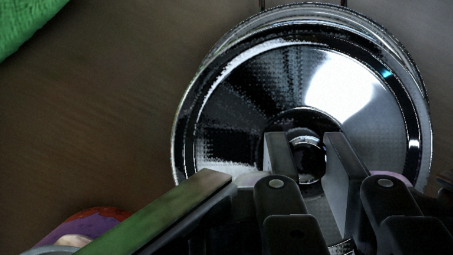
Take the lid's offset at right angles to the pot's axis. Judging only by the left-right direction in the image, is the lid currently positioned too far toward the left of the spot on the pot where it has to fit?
Yes

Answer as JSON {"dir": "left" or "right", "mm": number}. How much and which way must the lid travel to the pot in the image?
{"dir": "right", "mm": 3.7}

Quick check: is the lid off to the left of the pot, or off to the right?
It's off to the left.

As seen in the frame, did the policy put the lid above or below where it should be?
Below

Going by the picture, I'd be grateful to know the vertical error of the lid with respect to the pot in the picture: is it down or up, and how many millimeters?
Down, 7.9 mm

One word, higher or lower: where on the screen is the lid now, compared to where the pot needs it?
lower

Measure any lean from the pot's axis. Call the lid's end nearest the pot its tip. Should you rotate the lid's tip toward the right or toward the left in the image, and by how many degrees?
Toward the right, 2°

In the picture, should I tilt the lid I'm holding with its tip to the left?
No

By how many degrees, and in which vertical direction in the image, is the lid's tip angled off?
4° up

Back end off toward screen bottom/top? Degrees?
Toward screen bottom, 4°

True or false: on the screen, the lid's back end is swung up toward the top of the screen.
False
